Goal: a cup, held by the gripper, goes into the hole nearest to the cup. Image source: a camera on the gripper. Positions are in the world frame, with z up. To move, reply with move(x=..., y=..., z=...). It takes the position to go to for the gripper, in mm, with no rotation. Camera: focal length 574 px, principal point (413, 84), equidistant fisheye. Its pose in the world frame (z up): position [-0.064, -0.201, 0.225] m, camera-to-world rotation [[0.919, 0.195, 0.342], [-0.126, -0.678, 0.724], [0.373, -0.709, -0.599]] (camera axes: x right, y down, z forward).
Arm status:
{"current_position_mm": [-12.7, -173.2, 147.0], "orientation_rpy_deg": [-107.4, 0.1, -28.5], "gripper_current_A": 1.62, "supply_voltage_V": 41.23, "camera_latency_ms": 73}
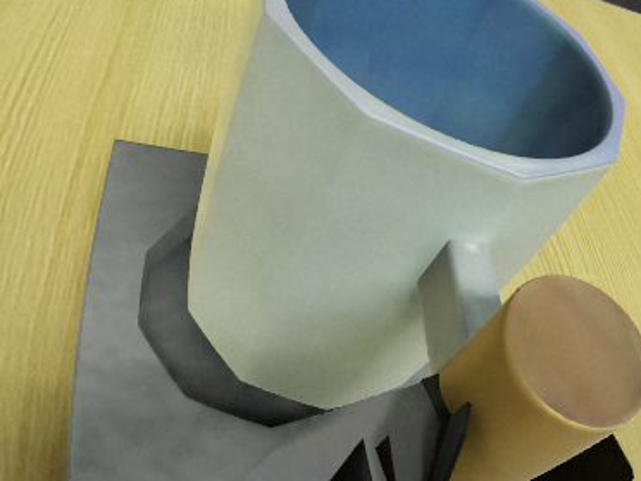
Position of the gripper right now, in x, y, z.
[-12.7, -173.2, 147.0]
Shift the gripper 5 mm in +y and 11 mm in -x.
move(x=-23.7, y=-168.2, z=147.0)
